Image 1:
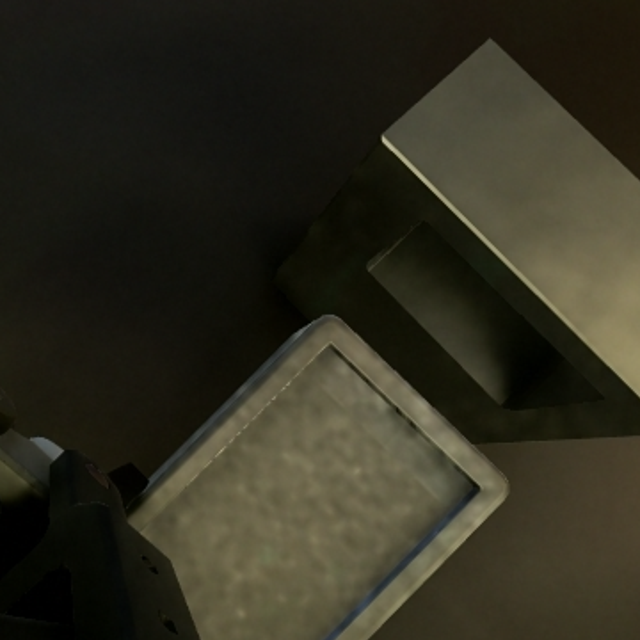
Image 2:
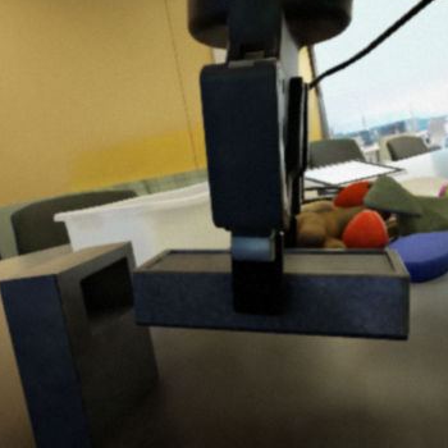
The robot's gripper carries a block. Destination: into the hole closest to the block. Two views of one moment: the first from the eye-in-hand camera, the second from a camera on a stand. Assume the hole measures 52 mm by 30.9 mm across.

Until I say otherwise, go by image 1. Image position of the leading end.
[396, 395]
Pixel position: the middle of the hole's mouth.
[469, 324]
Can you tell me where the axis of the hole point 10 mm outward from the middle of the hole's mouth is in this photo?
[440, 352]
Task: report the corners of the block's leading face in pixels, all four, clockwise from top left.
[303, 327], [332, 306], [517, 484], [449, 468]
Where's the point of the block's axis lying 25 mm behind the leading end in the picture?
[316, 476]
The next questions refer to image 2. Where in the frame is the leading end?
[150, 284]
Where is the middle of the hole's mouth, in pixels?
[110, 293]
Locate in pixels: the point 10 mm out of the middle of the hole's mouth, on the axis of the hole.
[126, 291]
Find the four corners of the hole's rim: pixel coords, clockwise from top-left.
[78, 279], [126, 256], [136, 304], [91, 337]
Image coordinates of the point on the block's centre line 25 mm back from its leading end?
[195, 285]
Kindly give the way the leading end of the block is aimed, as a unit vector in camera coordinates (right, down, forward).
[-0.96, 0.01, 0.27]
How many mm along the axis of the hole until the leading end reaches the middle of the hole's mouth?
26.0 mm
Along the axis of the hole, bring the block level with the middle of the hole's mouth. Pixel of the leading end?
[108, 288]
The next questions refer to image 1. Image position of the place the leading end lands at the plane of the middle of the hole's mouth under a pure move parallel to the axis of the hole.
[473, 318]
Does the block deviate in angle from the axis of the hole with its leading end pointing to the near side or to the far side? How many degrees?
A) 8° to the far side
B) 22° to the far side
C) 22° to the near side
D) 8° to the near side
D
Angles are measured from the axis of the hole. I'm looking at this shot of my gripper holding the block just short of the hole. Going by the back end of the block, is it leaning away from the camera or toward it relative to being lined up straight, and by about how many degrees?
Away from the camera, 8°
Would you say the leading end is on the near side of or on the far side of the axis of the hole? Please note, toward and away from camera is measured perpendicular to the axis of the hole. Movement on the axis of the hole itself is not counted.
Near side
